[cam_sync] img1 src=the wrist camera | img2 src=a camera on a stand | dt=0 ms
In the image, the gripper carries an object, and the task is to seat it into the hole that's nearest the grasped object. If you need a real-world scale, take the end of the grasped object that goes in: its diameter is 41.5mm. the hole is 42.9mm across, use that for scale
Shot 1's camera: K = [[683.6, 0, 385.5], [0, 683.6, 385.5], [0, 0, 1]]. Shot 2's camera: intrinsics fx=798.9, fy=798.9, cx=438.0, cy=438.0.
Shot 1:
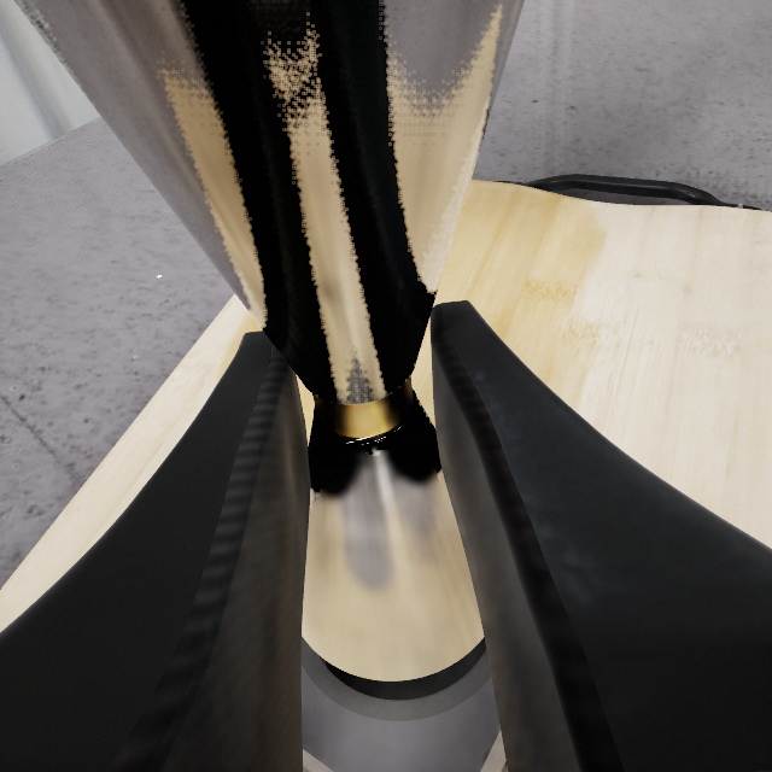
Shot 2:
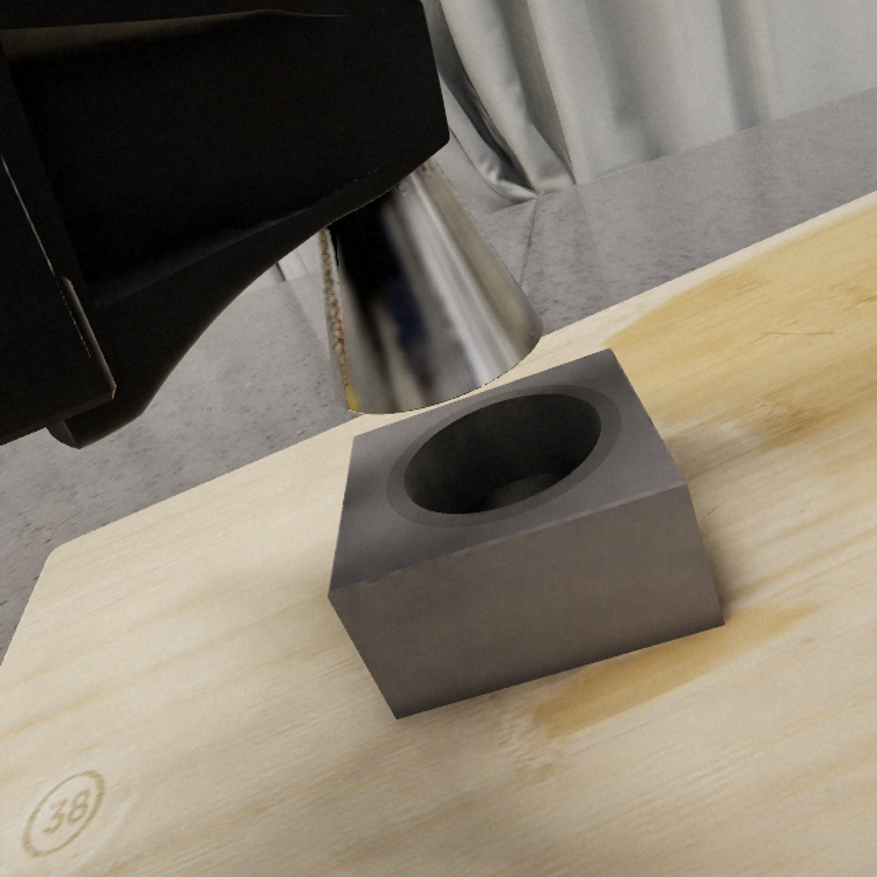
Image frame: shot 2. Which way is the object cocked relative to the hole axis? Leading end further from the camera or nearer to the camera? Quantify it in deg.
further, 1°
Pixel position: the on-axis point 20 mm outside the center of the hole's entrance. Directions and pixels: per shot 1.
(390, 556)
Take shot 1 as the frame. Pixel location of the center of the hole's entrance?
(400, 600)
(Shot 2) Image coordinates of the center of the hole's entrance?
(499, 448)
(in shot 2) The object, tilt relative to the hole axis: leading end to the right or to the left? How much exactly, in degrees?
left, 2°
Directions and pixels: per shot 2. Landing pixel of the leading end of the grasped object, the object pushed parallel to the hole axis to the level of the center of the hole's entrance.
(481, 466)
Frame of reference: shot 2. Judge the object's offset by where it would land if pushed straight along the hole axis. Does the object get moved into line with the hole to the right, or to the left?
right
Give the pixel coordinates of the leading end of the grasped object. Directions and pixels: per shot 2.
(437, 356)
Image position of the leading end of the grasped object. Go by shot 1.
(394, 570)
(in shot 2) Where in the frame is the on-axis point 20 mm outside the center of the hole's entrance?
(467, 365)
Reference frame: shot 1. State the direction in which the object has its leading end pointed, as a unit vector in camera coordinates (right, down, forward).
[0.10, 0.69, 0.72]
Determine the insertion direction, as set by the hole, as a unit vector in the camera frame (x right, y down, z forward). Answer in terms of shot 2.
[0.35, 0.82, 0.45]
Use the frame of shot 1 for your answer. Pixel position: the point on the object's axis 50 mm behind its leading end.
(362, 391)
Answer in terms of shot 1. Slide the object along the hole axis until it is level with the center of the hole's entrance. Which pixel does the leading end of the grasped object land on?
(408, 625)
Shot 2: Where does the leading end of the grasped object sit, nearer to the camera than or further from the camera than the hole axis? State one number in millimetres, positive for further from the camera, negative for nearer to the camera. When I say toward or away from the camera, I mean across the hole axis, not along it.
-4.0
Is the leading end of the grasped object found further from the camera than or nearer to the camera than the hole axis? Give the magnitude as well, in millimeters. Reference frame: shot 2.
nearer, 4.0 mm
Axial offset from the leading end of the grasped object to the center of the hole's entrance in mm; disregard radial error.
25.7 mm
